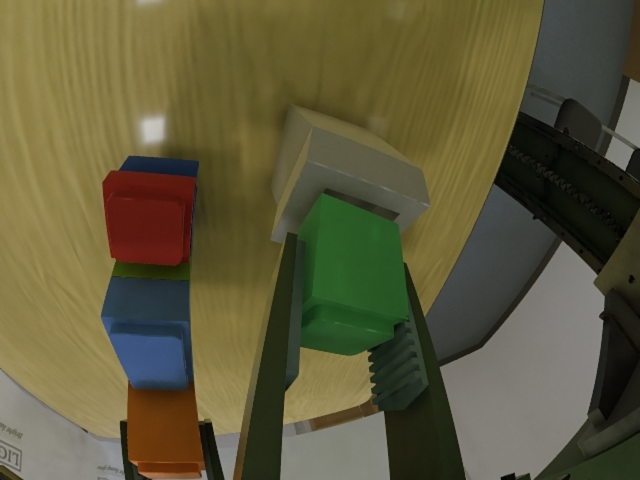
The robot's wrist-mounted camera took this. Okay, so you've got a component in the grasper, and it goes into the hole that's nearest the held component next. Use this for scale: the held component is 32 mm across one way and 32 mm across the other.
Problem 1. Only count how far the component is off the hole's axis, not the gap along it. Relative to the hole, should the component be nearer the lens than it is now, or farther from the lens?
Farther

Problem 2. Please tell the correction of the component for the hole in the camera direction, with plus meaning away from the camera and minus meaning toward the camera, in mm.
+9.5 mm

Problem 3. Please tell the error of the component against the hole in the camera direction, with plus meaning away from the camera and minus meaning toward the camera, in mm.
-9.5 mm

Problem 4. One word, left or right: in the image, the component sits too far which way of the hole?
left

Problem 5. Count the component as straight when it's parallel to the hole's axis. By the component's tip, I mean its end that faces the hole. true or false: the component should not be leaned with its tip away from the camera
true

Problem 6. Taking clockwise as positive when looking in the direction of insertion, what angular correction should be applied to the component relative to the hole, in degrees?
-4°

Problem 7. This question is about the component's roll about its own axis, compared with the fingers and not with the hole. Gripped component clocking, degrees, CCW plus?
-6°
